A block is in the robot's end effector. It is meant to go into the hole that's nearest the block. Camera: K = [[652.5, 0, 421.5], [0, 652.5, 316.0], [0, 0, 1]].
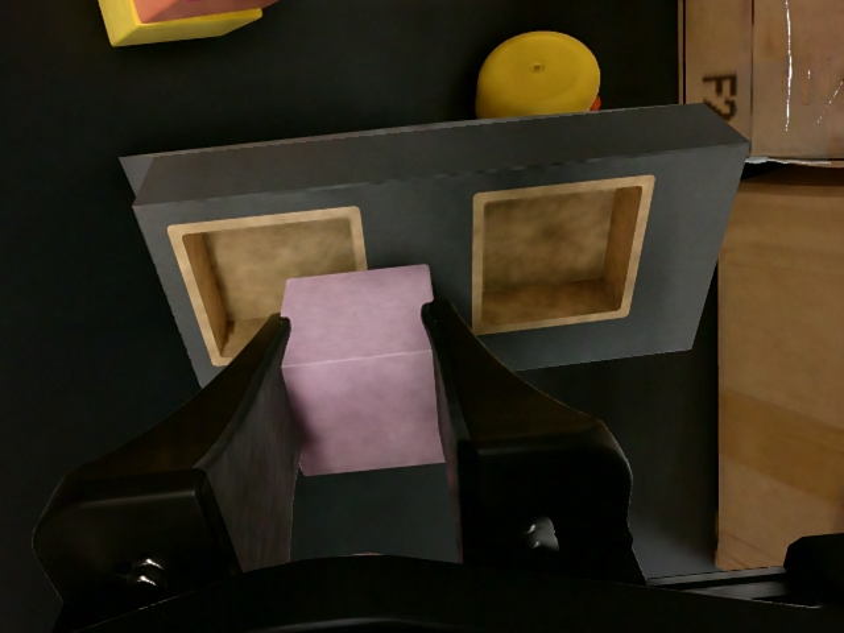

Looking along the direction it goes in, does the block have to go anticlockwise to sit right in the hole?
No
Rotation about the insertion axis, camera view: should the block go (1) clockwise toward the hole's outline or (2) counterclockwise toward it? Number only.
1
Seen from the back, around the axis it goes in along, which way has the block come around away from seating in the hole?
Counterclockwise
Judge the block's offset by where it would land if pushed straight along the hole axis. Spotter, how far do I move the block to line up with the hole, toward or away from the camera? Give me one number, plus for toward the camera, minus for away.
+9 mm
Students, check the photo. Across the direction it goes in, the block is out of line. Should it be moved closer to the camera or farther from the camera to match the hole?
Closer
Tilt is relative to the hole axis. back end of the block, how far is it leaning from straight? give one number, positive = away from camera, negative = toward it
-2°
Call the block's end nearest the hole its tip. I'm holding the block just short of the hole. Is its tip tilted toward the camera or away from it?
Away from the camera.
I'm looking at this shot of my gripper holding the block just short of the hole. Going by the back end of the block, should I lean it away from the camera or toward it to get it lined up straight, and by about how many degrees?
Away from the camera, 2°
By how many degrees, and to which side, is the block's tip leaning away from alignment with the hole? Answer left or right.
3 degrees, right
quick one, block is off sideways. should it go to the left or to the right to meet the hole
to the left
